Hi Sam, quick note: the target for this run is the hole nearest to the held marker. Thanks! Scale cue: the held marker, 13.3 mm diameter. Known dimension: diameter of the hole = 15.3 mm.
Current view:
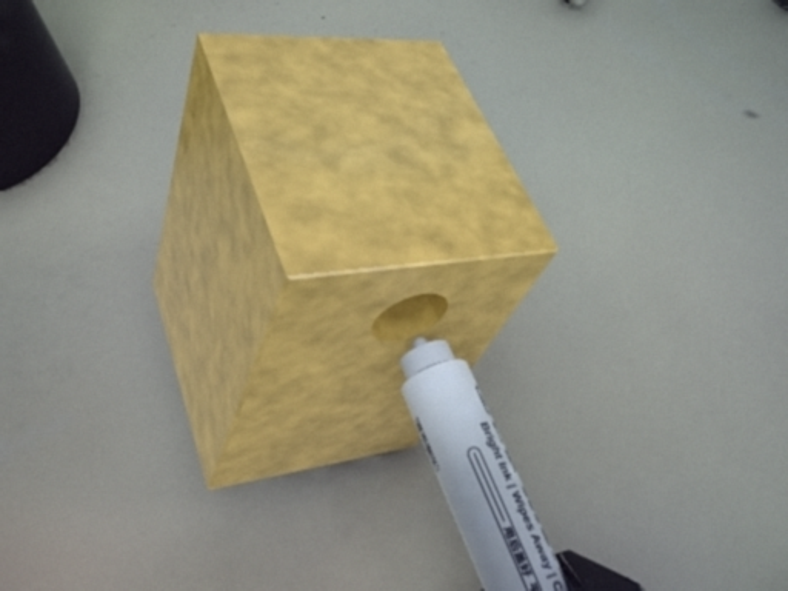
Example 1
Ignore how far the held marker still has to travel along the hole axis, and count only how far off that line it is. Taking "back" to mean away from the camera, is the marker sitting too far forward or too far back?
too far back

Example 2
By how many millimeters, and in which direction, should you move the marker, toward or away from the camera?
4 mm toward the camera

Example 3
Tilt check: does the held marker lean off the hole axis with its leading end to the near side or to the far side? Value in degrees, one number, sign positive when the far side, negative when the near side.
-7

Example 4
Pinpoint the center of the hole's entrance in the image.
[409, 318]

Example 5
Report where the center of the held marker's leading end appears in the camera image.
[417, 338]

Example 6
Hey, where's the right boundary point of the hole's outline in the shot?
[447, 301]

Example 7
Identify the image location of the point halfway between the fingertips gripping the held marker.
[519, 579]

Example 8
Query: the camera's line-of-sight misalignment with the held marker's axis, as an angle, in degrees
71°

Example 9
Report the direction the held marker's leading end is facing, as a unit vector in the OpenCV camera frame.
[-0.37, -0.85, 0.37]

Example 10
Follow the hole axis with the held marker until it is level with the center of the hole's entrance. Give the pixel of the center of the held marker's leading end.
[412, 327]
